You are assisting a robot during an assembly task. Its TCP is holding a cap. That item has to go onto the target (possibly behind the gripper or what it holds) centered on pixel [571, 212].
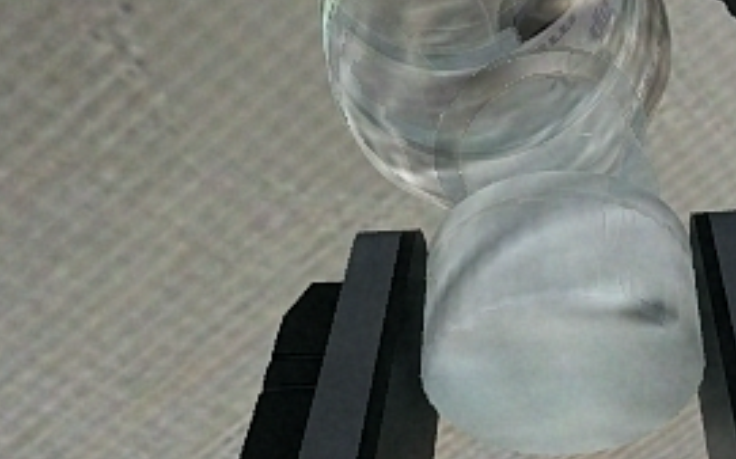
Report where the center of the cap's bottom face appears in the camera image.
(560, 265)
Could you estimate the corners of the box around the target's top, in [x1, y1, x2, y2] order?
[477, 133, 659, 283]
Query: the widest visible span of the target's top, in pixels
188 px
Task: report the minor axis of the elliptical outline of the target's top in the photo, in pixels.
144 px
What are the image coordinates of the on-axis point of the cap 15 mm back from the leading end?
(565, 374)
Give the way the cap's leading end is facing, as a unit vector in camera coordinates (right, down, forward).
[-0.05, -0.72, 0.70]
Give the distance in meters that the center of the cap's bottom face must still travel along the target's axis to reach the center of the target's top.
0.0172 m
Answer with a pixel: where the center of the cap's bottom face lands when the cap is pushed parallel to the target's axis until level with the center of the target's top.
(528, 181)
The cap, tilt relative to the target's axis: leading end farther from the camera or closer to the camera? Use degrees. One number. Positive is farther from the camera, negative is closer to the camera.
-6
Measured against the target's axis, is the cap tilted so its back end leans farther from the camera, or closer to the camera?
farther
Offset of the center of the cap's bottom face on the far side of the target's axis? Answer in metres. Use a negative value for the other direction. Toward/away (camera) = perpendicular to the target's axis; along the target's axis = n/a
-0.0076
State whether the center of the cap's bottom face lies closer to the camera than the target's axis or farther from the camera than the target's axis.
closer
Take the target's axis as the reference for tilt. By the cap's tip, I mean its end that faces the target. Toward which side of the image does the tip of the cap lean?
Right
